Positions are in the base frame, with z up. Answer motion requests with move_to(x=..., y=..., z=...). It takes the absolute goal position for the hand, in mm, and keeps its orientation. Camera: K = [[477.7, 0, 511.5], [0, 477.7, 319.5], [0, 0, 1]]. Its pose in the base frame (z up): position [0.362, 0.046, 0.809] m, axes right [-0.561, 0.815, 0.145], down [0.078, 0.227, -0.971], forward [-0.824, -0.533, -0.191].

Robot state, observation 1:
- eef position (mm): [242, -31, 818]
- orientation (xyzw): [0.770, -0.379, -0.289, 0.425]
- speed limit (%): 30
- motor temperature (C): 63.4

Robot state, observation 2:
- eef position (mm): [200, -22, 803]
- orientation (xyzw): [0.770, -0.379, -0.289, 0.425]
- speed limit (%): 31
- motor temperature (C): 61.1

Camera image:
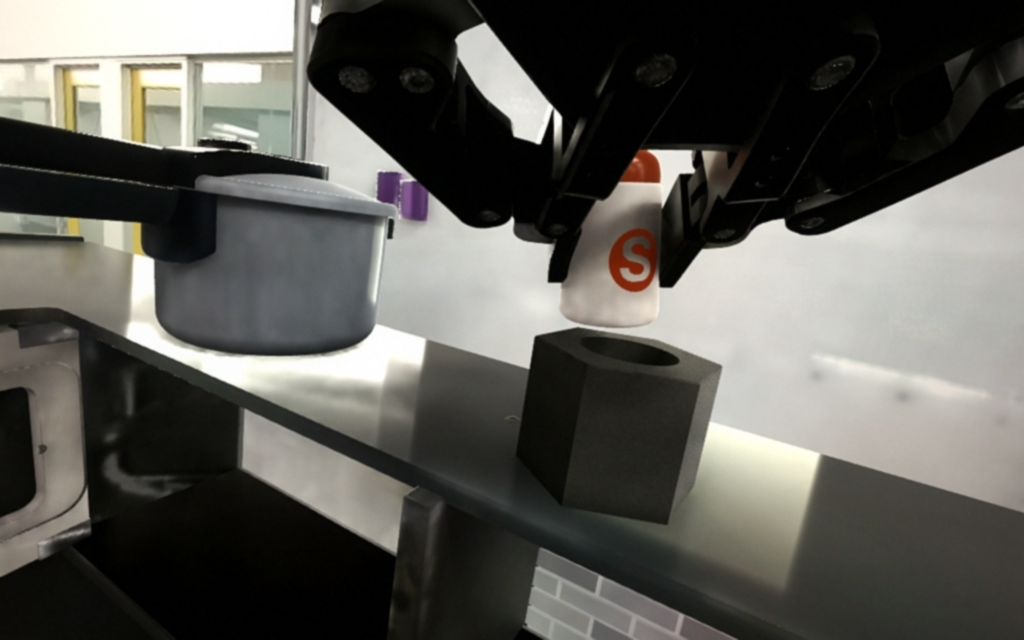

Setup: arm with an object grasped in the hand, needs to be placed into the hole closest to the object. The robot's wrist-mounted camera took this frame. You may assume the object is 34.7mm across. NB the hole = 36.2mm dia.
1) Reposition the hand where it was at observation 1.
move_to(x=242, y=-31, z=818)
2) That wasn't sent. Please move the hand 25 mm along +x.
move_to(x=225, y=-22, z=803)
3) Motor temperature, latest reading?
61.1 C
